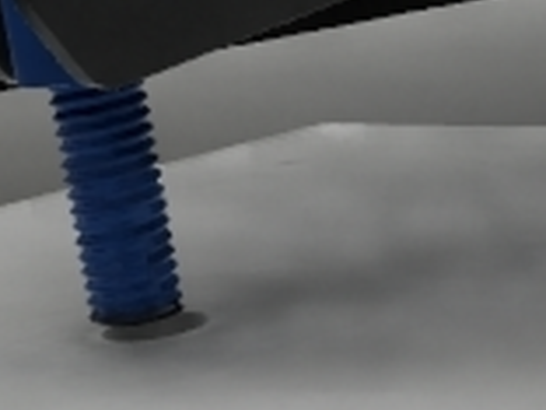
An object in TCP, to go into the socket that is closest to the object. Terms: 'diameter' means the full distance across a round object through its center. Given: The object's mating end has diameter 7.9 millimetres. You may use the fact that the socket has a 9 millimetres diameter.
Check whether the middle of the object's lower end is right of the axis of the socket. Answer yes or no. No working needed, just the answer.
No

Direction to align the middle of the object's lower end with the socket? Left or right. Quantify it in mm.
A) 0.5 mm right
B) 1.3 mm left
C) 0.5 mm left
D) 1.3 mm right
D

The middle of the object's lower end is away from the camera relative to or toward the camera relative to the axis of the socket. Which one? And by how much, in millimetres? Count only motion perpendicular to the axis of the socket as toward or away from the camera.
2.6 mm toward

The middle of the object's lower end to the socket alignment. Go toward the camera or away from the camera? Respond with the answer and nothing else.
Away

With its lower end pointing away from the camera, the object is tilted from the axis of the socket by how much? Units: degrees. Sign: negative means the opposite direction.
0

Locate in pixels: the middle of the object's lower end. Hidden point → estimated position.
(137, 315)

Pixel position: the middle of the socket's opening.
(155, 325)

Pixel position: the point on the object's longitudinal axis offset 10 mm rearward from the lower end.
(116, 196)

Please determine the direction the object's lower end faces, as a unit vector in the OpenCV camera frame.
[0.16, 0.96, 0.25]

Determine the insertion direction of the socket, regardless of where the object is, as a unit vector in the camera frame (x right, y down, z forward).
[0.15, 0.96, 0.25]

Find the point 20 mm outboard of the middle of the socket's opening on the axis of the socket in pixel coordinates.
(116, 88)

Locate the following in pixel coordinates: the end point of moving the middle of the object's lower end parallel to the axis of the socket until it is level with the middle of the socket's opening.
(141, 335)

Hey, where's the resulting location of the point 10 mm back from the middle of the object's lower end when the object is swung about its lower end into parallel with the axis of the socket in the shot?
(117, 196)

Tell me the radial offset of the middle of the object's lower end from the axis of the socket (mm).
2.9
